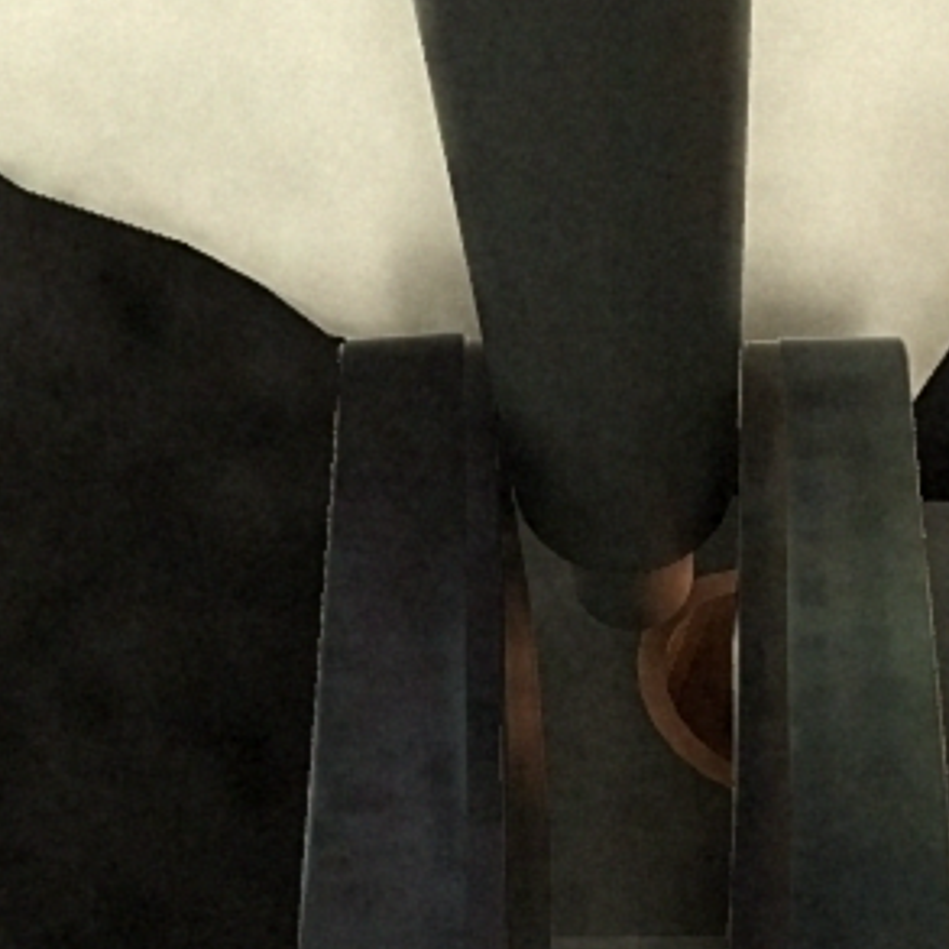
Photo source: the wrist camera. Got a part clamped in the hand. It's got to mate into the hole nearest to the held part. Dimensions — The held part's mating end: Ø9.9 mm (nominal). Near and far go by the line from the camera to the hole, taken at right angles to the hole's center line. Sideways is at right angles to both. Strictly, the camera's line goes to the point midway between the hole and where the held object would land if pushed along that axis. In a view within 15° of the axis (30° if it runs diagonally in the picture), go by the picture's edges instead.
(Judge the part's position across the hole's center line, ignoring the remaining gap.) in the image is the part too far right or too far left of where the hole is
too far left
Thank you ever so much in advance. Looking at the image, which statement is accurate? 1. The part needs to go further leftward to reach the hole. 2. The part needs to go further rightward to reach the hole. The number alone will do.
2
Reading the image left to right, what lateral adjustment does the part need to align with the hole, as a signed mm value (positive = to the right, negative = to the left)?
+8.5 mm
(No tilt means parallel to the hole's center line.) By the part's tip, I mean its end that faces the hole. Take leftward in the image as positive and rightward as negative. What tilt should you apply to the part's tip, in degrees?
7°
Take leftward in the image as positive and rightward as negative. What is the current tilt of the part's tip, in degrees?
-7°
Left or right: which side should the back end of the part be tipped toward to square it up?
Right
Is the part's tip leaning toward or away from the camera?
It's leaning away from the camera.
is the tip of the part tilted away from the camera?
yes
